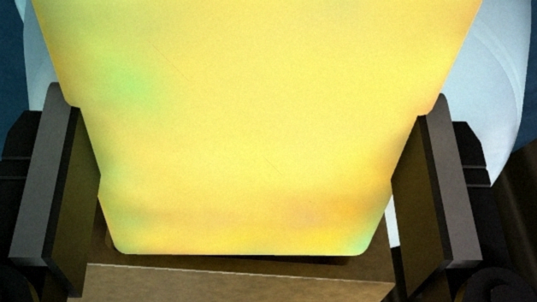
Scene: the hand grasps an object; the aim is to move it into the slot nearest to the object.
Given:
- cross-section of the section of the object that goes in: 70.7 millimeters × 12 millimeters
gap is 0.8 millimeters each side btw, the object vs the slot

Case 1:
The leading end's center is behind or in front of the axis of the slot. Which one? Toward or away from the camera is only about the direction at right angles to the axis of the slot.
in front
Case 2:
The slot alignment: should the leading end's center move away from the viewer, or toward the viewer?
away
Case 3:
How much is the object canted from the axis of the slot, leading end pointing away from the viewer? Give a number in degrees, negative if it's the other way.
1
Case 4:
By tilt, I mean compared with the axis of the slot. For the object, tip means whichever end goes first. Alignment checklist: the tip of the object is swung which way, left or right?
right
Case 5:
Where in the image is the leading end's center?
(242, 239)
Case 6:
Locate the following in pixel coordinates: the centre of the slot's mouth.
(232, 237)
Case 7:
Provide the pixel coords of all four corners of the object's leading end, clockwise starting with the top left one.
(123, 221), (356, 224), (361, 258), (118, 256)
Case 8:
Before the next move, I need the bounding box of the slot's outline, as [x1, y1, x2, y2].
[103, 207, 352, 266]
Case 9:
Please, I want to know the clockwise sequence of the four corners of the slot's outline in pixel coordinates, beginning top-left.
(110, 207), (347, 226), (352, 266), (103, 249)
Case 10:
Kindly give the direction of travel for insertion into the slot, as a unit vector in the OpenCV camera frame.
[-0.19, 0.59, 0.79]
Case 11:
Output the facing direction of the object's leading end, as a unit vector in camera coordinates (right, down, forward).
[-0.08, 0.60, 0.80]
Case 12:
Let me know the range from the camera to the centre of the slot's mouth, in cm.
16.7 cm
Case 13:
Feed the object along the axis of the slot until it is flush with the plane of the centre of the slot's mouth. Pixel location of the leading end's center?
(239, 247)
